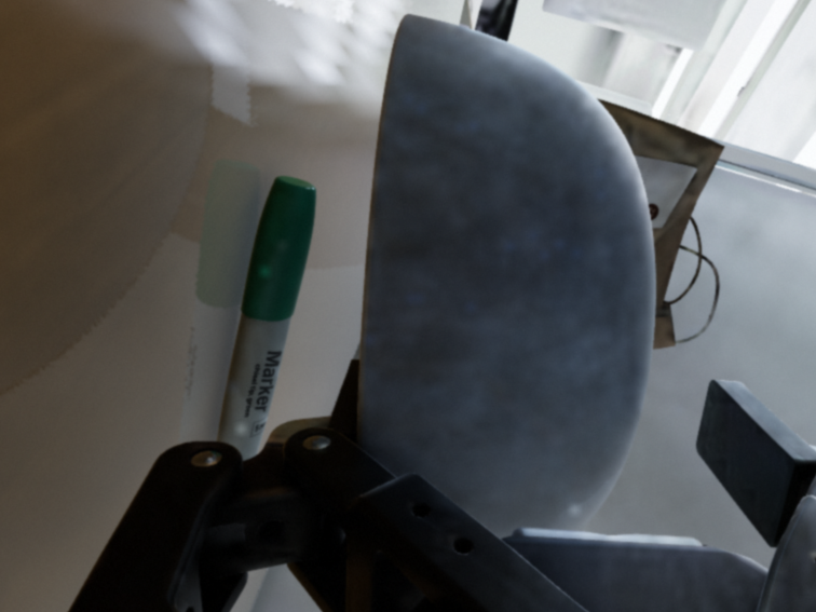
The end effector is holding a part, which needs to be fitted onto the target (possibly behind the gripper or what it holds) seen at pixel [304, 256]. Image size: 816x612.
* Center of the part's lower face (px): [394, 306]
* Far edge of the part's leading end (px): [407, 306]
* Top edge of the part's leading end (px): [412, 44]
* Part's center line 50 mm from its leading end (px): [544, 316]
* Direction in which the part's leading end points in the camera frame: [-1.00, -0.07, 0.00]
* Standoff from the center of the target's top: 40.2 mm
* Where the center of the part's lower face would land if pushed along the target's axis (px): [278, 271]
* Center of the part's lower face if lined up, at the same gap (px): [405, 287]

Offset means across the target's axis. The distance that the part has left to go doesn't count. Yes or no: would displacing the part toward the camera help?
No

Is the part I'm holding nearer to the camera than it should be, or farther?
It's nearer than it should be.

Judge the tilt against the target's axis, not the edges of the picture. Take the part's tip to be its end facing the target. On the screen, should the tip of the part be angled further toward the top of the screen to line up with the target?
Yes

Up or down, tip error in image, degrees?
Down 13°
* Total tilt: 13°
